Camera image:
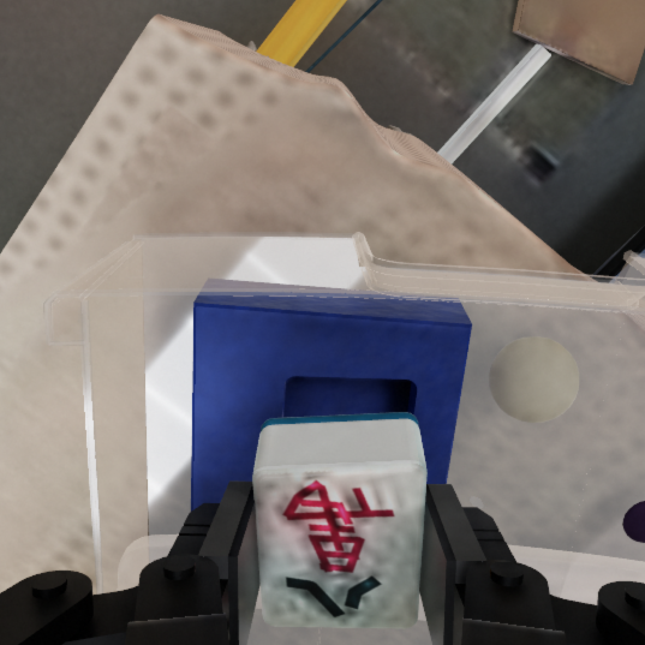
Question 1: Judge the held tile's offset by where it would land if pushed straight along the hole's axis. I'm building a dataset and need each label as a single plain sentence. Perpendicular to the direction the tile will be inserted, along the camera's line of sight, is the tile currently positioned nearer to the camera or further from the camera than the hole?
It is positioned nearer to the camera.
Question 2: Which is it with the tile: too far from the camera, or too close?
Too close to the camera, 7.1 mm.
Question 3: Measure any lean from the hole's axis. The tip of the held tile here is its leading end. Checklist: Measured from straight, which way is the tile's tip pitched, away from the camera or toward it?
The tip is pitched 5.8° toward the camera.
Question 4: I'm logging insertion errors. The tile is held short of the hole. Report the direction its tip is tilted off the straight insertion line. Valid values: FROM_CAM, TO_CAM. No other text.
TO_CAM
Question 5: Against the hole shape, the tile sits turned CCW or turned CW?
CCW
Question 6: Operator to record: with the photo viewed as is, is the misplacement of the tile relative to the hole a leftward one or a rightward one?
Leftward
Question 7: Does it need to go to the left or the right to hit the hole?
right
